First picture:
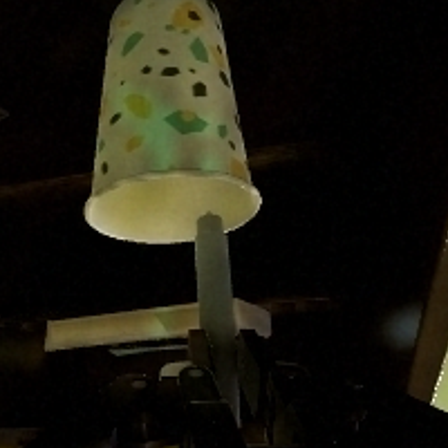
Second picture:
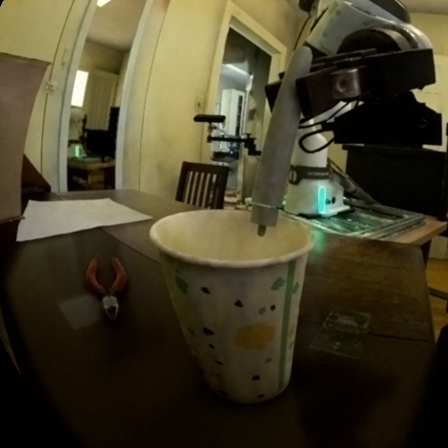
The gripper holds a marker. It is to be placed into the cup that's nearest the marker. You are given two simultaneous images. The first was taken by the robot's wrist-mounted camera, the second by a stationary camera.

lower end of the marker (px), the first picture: (208, 211)
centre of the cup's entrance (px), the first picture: (172, 215)
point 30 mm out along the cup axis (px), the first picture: (175, 272)
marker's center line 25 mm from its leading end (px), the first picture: (211, 254)
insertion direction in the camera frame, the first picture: [-0.05, -0.98, 0.17]
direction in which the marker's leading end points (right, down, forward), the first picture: [-0.02, -0.91, 0.41]
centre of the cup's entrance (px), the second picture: (232, 229)
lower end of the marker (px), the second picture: (260, 236)
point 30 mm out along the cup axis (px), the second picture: (233, 173)
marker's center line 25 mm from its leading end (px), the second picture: (269, 187)
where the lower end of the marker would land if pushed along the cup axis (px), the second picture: (260, 237)
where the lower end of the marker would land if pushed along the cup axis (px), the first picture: (208, 211)
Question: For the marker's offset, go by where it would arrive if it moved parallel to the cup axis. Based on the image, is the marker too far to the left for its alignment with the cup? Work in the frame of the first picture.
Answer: No
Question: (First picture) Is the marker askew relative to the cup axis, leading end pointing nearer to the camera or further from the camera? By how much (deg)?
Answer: 14.5° further
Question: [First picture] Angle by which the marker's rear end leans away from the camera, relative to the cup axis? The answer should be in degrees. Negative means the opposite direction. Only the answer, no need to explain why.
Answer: -14.5
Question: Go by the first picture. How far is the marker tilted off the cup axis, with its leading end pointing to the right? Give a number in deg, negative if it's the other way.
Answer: 0.6
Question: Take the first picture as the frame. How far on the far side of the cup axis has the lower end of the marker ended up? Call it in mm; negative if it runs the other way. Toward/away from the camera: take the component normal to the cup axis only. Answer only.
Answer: -1.5
